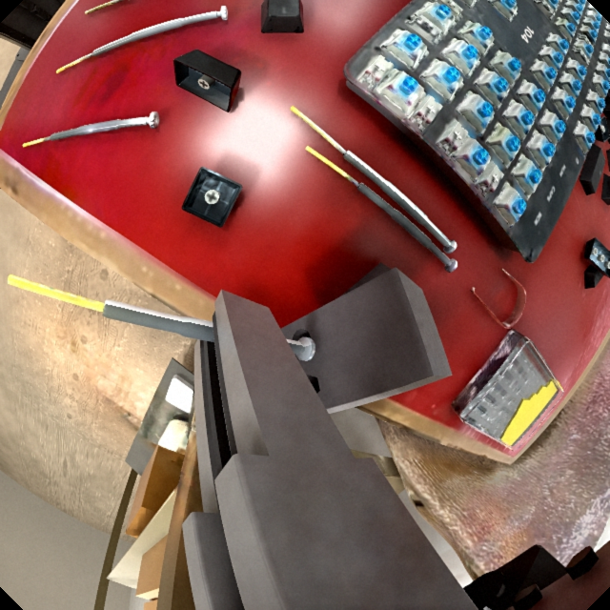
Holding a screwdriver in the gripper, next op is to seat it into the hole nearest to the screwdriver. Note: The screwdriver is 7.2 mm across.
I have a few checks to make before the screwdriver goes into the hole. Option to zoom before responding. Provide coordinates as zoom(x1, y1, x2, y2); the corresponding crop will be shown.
zoom(270, 300, 370, 400)
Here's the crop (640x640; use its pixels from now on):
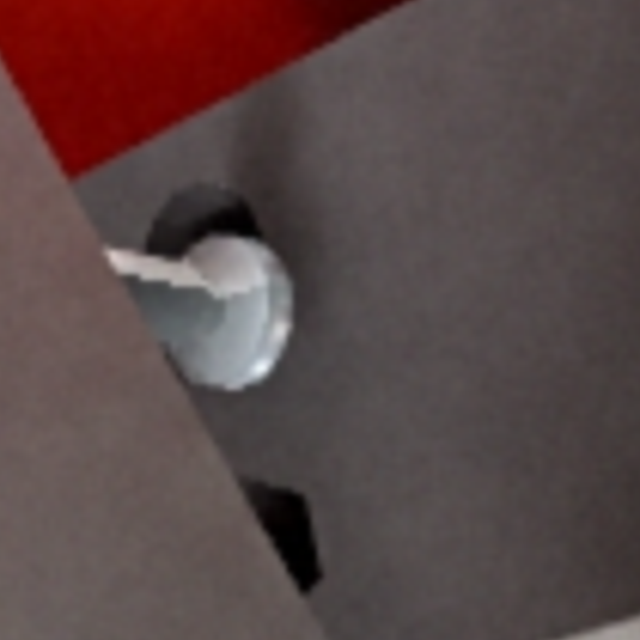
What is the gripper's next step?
Tilt the screwdriver's tail end 5 deg nearer to the camera, pivoting on its leading end. Move the screwdriver 2.3 mm toward the top of the picture and 3.6 mm further from the camera. Then push it straight in.
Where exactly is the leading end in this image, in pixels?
[243, 314]
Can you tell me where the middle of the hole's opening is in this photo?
[199, 259]
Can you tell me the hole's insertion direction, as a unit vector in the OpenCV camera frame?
[0.65, 0.21, 0.73]
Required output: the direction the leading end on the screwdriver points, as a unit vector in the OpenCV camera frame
[0.71, 0.23, 0.66]
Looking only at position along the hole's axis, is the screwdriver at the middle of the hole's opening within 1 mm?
yes
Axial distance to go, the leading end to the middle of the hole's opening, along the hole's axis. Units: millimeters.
0.3 mm
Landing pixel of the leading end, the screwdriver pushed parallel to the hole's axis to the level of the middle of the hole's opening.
[247, 315]
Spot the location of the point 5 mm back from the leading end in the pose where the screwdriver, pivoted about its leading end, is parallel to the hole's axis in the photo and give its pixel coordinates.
[173, 303]
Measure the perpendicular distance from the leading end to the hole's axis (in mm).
4.3
